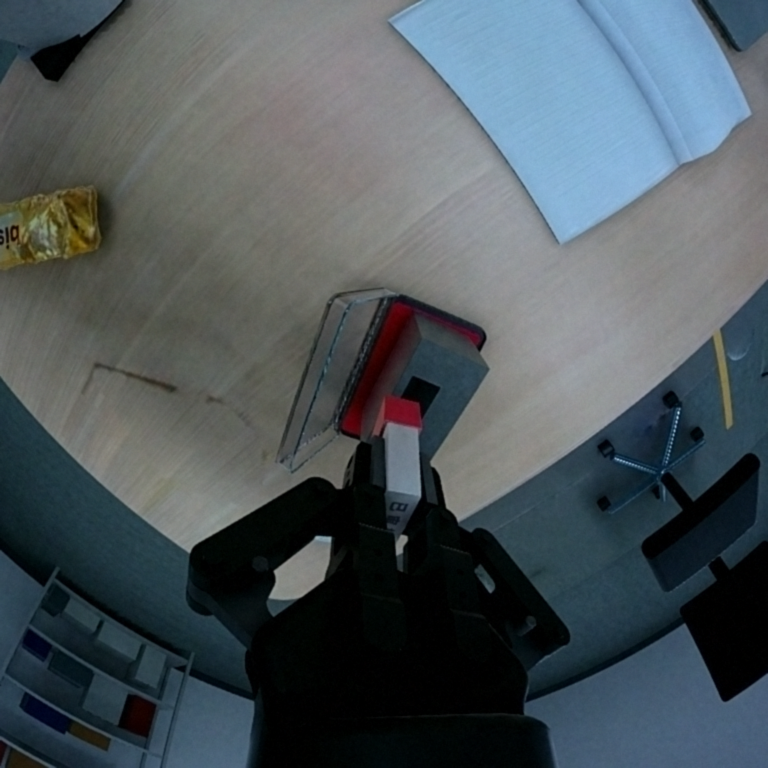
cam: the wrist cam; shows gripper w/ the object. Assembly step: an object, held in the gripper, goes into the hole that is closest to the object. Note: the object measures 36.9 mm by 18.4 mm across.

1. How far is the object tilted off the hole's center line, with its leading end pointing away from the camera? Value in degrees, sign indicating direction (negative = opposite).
-3
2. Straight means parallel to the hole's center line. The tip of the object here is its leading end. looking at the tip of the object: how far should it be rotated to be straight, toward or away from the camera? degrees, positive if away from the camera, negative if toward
+3°
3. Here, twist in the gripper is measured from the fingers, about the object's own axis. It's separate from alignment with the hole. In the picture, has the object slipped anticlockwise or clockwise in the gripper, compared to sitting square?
anticlockwise
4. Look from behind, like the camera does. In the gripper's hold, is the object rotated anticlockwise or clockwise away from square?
It's rotated anticlockwise by 9 degrees.
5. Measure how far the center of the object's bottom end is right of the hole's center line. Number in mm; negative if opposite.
-13.0
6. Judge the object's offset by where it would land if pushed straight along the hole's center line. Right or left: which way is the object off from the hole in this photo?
It's off to the left.
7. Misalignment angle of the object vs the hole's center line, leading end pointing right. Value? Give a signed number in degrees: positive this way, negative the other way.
2
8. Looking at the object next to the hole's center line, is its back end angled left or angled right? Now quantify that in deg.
Left, 2°
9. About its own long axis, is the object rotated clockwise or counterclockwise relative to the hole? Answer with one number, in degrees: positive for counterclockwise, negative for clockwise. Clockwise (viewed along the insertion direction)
9
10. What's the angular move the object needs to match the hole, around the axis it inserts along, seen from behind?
9 degrees clockwise
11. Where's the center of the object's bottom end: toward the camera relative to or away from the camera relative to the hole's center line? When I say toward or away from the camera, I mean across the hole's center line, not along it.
Toward
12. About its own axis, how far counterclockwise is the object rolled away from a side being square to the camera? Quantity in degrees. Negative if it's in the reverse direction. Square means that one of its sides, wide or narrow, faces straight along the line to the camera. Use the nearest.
-16
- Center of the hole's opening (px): (412, 406)
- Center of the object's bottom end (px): (392, 426)
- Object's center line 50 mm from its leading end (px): (392, 494)
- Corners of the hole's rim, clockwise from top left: (412, 375), (441, 387), (412, 434), (385, 424)
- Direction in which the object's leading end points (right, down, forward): [0.02, -0.50, 0.86]
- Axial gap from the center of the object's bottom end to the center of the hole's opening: 33.9 mm
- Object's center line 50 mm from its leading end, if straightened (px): (396, 490)
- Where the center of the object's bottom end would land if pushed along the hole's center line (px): (390, 396)
